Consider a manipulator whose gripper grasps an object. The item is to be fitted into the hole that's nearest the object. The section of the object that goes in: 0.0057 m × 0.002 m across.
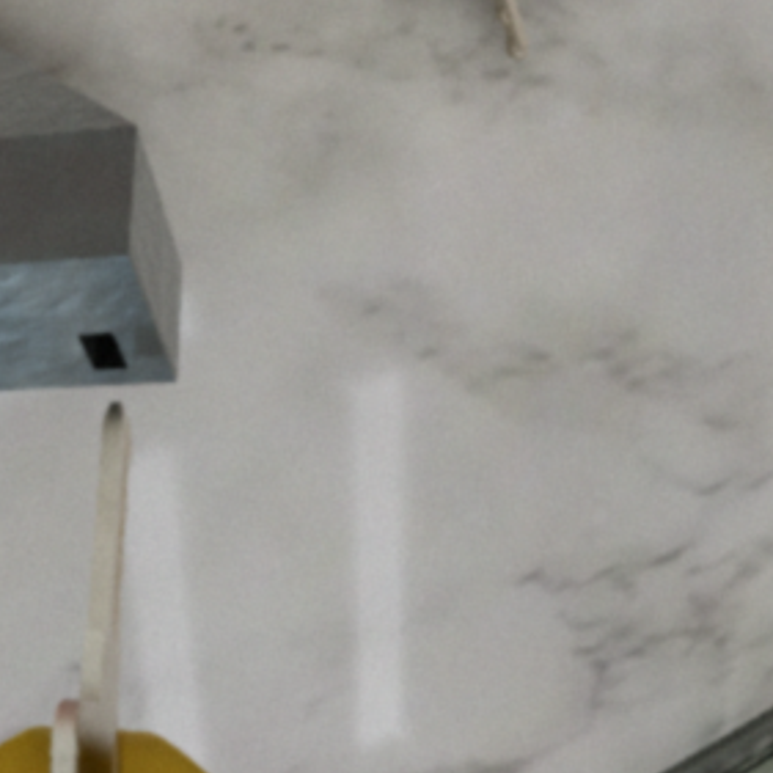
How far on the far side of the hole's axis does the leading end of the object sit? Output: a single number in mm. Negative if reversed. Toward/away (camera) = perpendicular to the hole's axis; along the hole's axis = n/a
2.5
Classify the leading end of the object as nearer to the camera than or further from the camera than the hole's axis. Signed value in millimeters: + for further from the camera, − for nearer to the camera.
2.5
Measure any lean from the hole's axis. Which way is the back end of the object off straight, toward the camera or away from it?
Away from the camera, by 3°.
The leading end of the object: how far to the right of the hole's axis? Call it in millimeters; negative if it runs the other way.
1.9
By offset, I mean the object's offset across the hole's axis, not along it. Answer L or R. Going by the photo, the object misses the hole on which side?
R
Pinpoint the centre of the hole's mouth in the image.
[103, 351]
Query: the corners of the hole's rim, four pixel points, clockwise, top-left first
[77, 334], [112, 332], [128, 368], [94, 370]
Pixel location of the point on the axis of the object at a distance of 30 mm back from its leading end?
[98, 707]
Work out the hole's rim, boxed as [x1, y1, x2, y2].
[77, 332, 128, 370]
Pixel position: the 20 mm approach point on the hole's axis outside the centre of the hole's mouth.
[89, 540]
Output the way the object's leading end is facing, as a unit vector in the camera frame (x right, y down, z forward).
[0.06, -0.92, 0.38]
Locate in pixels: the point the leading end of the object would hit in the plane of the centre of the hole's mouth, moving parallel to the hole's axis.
[121, 365]
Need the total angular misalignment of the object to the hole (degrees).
3°
